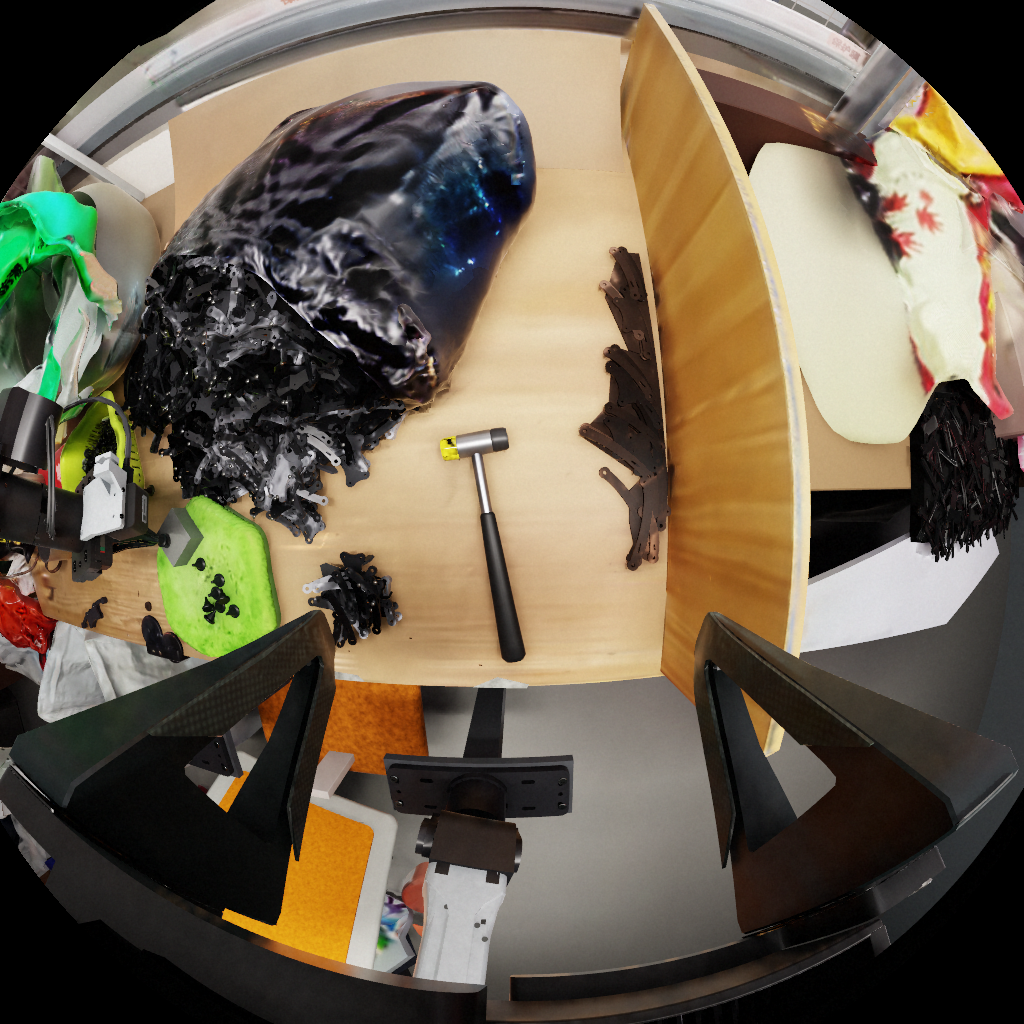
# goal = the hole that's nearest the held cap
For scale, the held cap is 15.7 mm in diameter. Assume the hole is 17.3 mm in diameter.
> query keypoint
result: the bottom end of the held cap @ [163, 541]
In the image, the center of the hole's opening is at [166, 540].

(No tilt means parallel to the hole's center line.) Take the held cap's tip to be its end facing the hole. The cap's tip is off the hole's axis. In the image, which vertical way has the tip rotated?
Down
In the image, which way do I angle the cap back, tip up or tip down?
Tip up
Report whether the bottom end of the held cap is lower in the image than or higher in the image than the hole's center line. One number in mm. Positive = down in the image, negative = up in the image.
0.1
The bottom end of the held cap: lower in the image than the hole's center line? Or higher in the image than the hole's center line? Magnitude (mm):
0.1 mm lower
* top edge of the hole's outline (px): [165, 533]
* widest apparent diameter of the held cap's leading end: 14 px
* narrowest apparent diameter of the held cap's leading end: 8 px
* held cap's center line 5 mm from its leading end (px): [160, 540]
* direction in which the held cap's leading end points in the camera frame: [-0.02, 0.29, 0.96]
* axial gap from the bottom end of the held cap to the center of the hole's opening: 4.6 mm
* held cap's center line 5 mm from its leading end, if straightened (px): [160, 541]
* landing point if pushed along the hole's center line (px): [166, 540]
